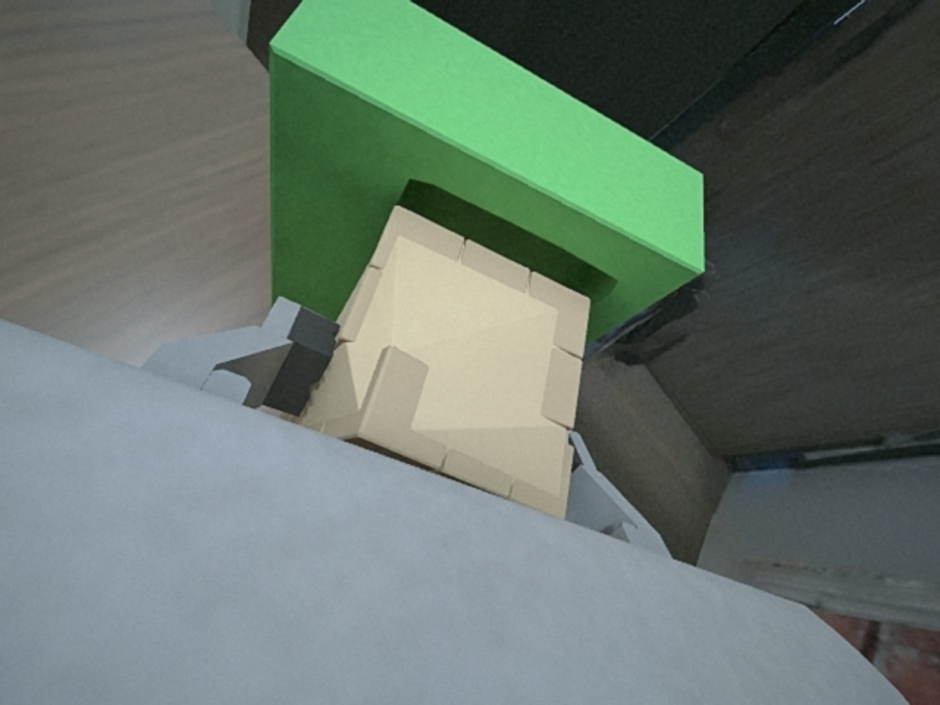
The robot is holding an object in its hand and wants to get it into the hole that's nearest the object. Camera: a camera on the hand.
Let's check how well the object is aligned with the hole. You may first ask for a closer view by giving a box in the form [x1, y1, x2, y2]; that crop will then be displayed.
[200, 70, 750, 620]
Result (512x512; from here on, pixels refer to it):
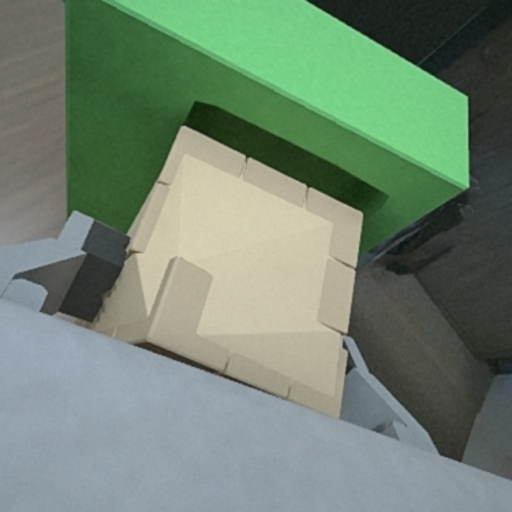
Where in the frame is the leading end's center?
(241, 216)
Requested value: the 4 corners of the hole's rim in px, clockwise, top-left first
(190, 93), (398, 195), (295, 271), (149, 211)
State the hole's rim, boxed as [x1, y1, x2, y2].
[149, 93, 398, 271]
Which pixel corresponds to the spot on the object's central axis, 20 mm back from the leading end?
(224, 271)
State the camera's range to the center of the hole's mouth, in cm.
13.2 cm
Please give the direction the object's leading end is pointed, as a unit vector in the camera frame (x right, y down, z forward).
[0.23, -0.86, 0.45]
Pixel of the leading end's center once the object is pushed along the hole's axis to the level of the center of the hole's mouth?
(243, 209)
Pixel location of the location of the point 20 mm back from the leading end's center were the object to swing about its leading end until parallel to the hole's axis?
(225, 270)
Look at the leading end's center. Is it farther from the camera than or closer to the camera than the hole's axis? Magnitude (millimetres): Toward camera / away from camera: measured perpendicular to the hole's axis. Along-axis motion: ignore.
4 mm farther
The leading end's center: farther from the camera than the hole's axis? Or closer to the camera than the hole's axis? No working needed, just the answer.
farther
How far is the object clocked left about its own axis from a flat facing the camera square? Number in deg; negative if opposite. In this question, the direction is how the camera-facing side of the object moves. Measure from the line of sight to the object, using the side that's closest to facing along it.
-13
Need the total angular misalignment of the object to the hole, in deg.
1
